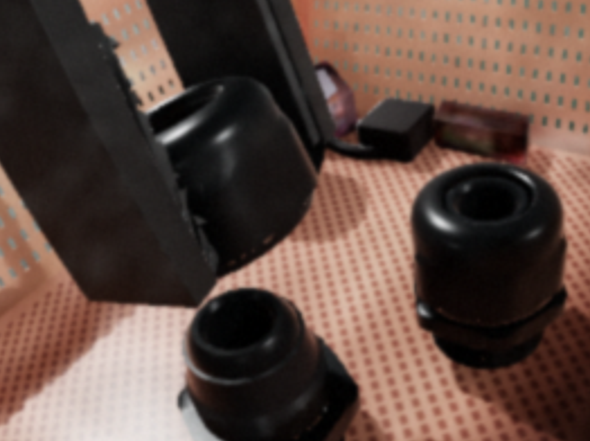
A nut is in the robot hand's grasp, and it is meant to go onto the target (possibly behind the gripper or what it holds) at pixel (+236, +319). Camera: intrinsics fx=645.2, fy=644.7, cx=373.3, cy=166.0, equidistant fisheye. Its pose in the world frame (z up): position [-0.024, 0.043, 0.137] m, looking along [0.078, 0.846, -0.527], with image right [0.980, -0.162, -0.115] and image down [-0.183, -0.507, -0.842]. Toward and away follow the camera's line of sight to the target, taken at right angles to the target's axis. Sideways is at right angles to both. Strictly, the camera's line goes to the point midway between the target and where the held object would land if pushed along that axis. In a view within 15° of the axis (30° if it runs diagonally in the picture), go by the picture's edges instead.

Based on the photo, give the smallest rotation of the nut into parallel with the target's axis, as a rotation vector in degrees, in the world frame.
[8, 14, 0]
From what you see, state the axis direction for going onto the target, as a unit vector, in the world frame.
[0.00, 0.00, -1.00]
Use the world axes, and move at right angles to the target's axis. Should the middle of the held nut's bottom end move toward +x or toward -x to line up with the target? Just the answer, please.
-x
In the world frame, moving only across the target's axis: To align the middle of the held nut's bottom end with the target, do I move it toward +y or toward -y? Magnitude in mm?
-y, 7.3 mm
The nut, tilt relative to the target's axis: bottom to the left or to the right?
Right
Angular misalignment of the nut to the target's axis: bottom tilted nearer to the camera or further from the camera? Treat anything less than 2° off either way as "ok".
Nearer
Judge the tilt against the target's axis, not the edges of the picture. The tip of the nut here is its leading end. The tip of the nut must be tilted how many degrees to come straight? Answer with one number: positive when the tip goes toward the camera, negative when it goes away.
-11.1°
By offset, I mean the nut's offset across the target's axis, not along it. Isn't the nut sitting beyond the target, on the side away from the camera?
Yes
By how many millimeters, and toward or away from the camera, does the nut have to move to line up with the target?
6.5 mm toward the camera.
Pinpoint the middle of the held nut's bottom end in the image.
x=229, y=227
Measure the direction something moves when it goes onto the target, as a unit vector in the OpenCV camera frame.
[0.11, 0.84, 0.53]
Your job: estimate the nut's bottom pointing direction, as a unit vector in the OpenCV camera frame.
[0.37, 0.83, 0.41]
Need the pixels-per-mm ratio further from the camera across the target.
3.2
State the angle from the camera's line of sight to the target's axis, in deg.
47.7°
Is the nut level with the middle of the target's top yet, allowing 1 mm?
No
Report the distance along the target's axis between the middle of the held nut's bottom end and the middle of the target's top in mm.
18.4 mm
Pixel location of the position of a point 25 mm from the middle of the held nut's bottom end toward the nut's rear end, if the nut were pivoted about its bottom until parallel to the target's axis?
x=198, y=117
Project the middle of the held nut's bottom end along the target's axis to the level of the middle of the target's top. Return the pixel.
x=250, y=294
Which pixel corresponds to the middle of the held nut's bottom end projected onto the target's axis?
x=213, y=252
